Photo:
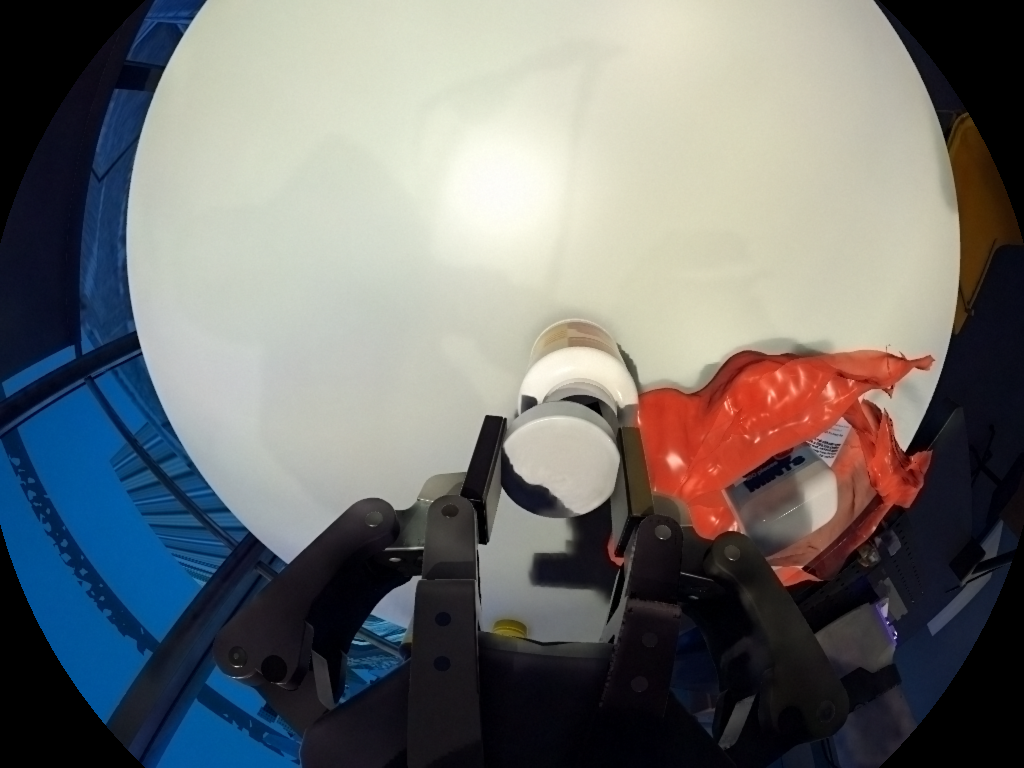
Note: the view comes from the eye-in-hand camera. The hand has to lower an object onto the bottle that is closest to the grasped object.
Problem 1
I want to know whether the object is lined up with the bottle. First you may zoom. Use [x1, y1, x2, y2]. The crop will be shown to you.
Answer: [420, 340, 650, 570]
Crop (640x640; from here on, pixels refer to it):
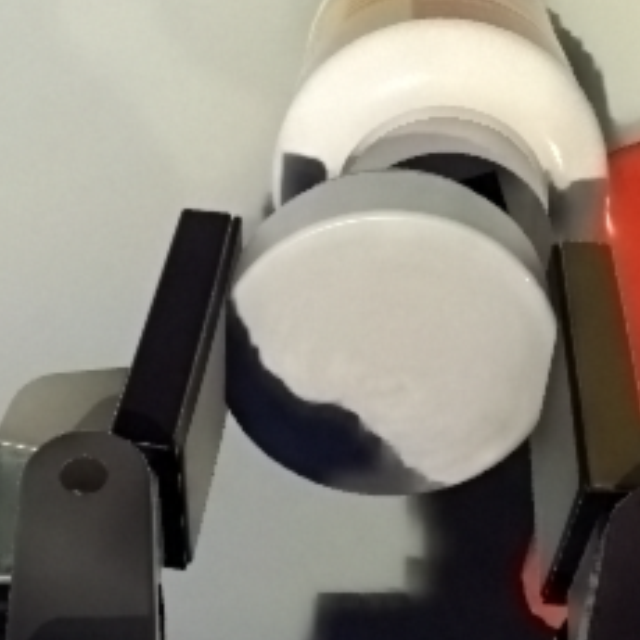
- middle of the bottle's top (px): (444, 254)
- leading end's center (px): (388, 299)
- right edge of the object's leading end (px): (531, 295)
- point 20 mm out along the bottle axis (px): (448, 330)
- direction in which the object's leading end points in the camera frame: [0.13, -0.36, 0.92]
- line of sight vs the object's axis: 31 degrees
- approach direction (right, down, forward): [0.14, -0.37, 0.92]
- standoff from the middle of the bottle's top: 17.9 mm
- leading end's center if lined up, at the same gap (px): (448, 322)
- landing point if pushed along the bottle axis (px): (391, 233)
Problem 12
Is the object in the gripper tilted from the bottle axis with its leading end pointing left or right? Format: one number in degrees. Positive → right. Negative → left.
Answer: -1
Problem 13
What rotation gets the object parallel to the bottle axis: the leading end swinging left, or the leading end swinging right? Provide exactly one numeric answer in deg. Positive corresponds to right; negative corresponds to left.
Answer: 1
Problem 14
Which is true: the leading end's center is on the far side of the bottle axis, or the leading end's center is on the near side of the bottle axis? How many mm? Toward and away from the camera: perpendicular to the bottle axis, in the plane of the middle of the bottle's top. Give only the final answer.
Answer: near side, 3.6 mm
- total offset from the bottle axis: 8.3 mm
